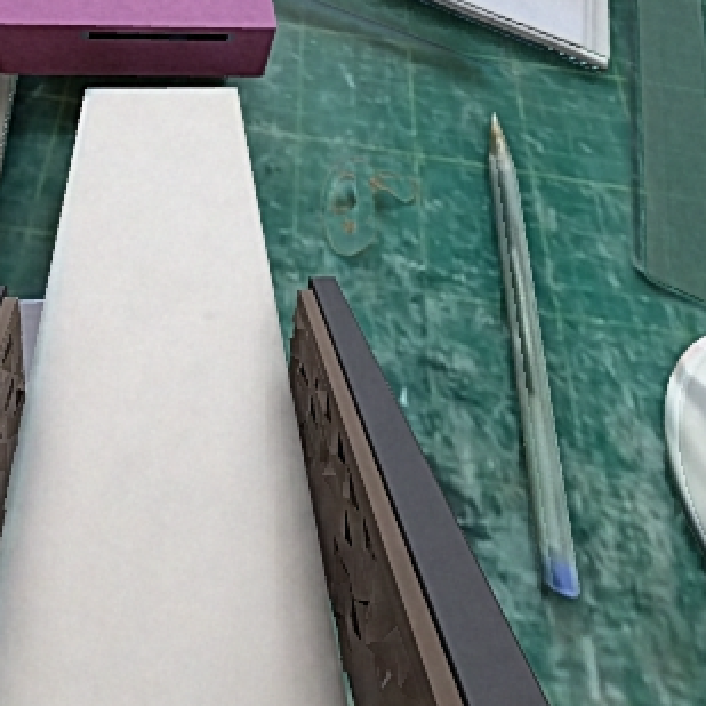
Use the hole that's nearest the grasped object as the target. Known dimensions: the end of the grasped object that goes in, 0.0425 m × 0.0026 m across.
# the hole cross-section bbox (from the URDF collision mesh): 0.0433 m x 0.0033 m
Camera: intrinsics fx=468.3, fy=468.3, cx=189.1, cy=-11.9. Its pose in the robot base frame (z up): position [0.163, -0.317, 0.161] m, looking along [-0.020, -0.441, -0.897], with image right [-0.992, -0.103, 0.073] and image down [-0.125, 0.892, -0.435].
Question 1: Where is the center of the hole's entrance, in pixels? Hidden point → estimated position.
(157, 36)
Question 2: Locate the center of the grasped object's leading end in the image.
(161, 89)
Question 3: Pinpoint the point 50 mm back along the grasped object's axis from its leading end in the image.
(160, 270)
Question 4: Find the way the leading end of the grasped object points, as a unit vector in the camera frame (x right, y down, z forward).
[-0.05, -0.51, 0.86]
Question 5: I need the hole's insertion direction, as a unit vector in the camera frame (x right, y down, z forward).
[-0.02, -0.71, 0.71]
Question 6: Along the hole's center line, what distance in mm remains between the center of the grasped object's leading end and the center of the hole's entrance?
18 mm
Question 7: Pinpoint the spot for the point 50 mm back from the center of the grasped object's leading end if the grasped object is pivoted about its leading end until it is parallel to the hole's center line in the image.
(155, 295)
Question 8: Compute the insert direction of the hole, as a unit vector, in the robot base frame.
[0.09, -0.94, -0.33]
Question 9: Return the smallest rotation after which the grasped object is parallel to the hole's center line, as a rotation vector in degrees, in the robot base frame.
[-14, -1, -1]
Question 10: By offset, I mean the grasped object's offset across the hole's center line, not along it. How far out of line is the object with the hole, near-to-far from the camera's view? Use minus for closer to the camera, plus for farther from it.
+2 mm
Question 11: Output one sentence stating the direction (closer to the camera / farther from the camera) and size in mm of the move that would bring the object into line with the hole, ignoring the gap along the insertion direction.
Move it 2 mm closer to the camera.
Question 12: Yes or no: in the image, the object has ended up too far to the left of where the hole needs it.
No
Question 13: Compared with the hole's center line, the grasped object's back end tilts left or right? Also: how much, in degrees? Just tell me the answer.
right, 1°
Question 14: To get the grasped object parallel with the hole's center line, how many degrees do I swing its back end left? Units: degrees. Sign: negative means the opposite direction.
+1
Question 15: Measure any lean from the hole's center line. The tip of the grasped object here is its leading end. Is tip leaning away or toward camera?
away
